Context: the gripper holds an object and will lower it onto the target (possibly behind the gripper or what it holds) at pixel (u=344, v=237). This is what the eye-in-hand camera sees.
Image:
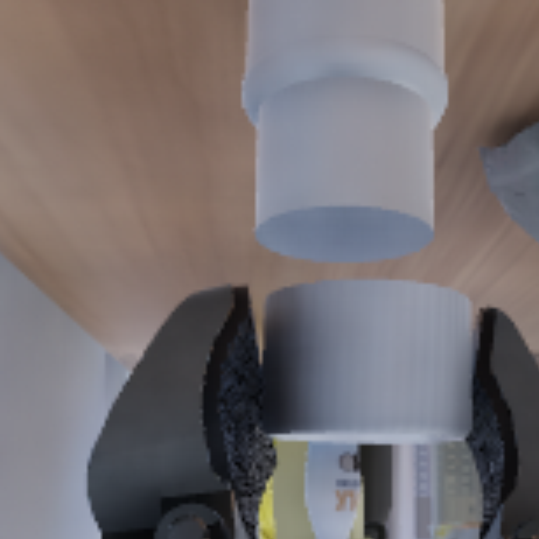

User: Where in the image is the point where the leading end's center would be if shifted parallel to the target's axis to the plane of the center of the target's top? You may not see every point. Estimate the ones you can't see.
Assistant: (366,240)
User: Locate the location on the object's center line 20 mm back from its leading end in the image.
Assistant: (365,415)
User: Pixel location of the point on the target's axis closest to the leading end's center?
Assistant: (344,301)
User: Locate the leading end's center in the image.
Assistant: (366,303)
